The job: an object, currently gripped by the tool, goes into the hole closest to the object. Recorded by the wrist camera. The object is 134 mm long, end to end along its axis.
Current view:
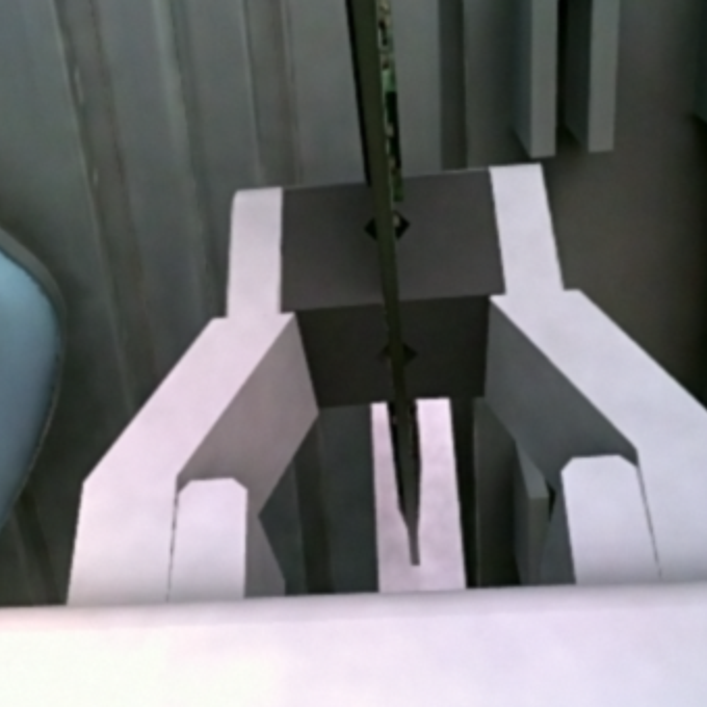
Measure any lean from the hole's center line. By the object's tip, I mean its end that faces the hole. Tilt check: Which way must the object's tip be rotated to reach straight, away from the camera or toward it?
The tip must be rotated 2° toward the camera.
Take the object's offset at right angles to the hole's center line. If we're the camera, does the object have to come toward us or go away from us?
away from us
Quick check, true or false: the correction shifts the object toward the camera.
False
